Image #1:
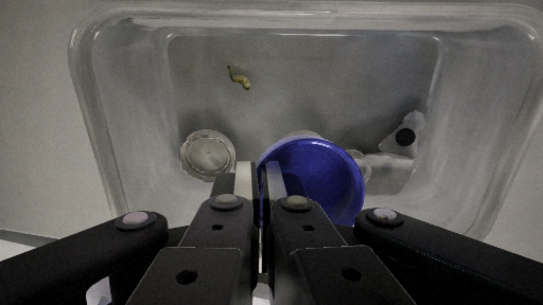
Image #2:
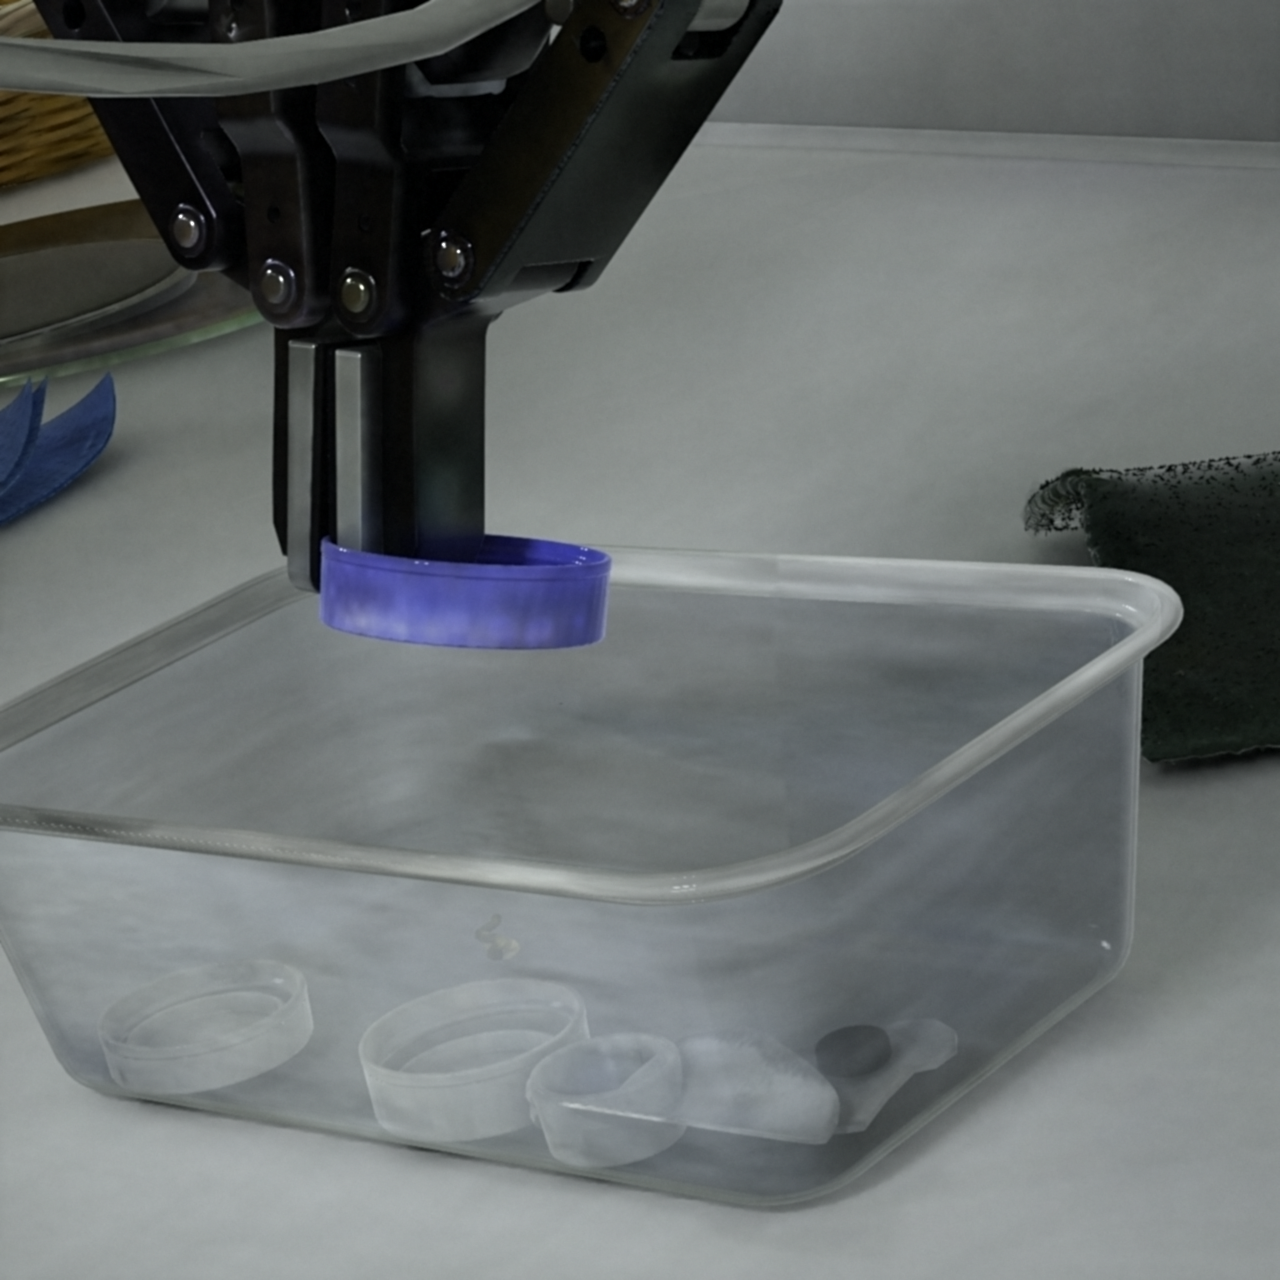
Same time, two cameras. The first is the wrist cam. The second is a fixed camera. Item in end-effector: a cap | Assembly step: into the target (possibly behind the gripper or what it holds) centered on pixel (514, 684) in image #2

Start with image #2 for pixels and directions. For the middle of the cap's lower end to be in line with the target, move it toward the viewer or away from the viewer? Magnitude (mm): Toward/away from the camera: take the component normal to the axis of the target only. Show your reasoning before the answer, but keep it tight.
Image #2: leading end at (462, 629), target at (514, 684)
Image #1: leading end at (302, 186), target at (306, 158)
Let g be the gap along the axis, d the offset away from image #2's camera, and s the offset to the right in image #2
s ≈ -5.5 mm
In image #2 it looks 9.0 mm out along the axis: 0.95 g + 0.31 d = 9.0
In image #1 it looks 10.1 mm out along the axis: 0.5 g - 0.73 d - 0.47 s = 10.1
Solving: g = 10.5 mm, d = -3.1 mm
Answer: 3.1 mm away
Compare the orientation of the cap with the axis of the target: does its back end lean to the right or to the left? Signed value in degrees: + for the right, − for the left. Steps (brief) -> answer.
Leading end at (462, 629)
10 mm back along its center line: (466, 558)
If it were straight, that would be at (447, 561)
The difference has a component of 19.2 px to the right
At about 7.21 px/mm, that's 19.2 / 7.21 = 2.7 mm
Its back end leans asin(2.7 / 10) = 16° that way, so its leading end points to the left
Answer: 16
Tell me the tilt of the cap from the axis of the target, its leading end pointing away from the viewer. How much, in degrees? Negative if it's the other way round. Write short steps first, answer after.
If it were straight, the cap would be seen about 73° from end-on
It's seen about 83° from end-on
Its back end leans 83 - 73 = 10° away from the viewer, so its leading end points toward the viewer
Answer: -10
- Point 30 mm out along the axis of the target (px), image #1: (313, 205)
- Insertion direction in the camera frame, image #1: [0.02, -0.48, 0.88]
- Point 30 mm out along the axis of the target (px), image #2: (472, 483)
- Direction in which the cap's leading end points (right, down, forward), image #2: [-0.07, 0.99, 0.13]
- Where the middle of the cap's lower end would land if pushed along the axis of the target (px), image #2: (477, 699)
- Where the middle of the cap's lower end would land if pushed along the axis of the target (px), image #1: (300, 171)
